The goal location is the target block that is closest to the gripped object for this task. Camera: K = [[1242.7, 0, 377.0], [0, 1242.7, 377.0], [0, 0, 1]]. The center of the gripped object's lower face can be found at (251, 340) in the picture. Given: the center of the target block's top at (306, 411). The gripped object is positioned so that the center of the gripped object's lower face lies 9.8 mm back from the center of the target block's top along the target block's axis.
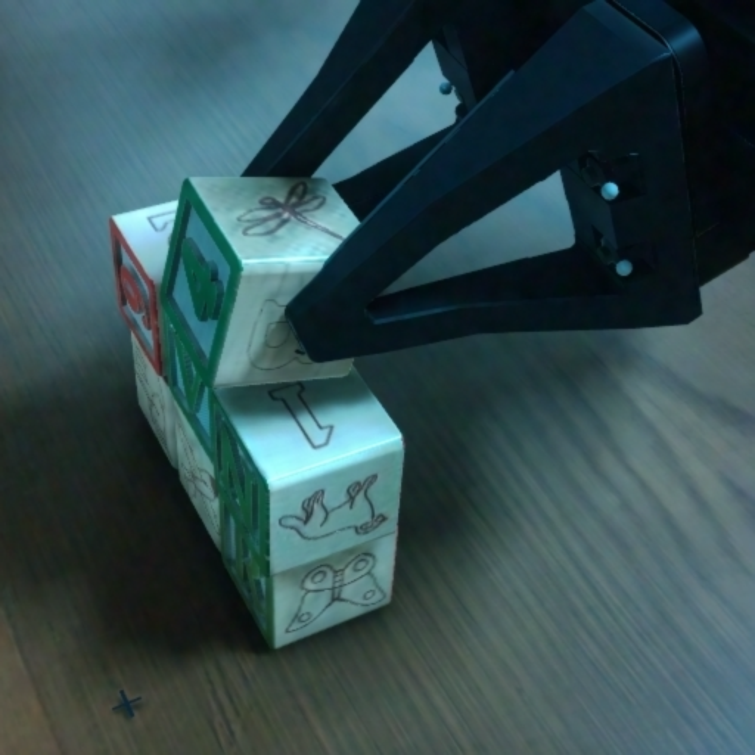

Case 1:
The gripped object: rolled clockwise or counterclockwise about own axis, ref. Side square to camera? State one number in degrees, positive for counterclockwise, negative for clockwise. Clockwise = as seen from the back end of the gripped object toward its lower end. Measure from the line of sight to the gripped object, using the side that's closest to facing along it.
+31

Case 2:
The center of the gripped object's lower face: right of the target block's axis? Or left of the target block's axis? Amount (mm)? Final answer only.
Left, 11 mm

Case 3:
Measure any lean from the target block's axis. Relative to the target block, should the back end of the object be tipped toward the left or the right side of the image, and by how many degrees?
Toward the left side, 13 degrees

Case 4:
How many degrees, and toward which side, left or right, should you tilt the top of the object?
13 degrees, left

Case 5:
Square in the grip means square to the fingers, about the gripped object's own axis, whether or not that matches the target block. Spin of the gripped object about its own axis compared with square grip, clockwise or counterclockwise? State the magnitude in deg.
Clockwise, 1°

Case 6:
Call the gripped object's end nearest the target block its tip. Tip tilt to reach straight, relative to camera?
5° away from the camera.

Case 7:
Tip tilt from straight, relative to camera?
5° toward the camera.

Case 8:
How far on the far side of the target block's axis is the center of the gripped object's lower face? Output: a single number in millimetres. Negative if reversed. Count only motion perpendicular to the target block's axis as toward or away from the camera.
+11

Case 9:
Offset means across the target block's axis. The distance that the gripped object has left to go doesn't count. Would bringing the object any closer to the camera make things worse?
No

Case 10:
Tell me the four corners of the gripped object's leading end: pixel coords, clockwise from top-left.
(157, 300), (289, 293), (347, 380), (207, 393)

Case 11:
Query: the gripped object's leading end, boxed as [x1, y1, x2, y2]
[157, 293, 347, 393]

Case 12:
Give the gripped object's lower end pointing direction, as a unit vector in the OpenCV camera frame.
[-0.27, 0.77, 0.58]

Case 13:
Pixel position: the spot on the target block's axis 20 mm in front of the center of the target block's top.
(307, 336)

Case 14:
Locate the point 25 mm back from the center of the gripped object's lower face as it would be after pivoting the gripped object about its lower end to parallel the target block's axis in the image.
(249, 239)

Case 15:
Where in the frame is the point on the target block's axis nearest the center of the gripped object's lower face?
(306, 375)

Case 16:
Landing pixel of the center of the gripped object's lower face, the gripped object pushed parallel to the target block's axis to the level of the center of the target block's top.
(252, 376)
